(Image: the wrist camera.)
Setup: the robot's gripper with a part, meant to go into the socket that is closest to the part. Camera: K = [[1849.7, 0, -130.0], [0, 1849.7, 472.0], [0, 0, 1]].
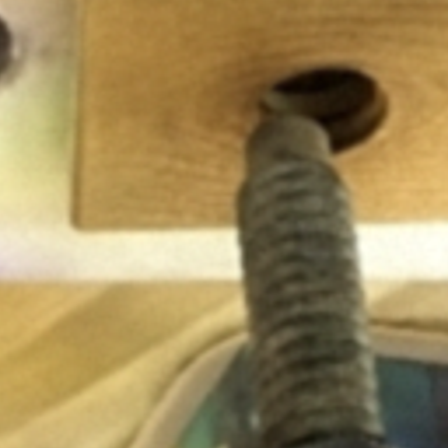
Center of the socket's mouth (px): (320, 114)
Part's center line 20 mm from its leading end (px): (303, 298)
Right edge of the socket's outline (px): (387, 102)
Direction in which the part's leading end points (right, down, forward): [0.02, -0.86, 0.51]
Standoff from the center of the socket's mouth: 4.4 mm
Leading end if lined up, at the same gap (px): (325, 147)
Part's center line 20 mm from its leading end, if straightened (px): (306, 300)
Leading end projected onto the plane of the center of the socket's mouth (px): (280, 106)
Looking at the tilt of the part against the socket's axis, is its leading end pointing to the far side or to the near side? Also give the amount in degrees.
1.0° to the far side
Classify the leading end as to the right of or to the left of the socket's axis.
Left
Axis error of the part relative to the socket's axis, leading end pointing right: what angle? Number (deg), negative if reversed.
+0.7
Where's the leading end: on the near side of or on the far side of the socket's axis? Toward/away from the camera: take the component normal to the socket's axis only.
Near side
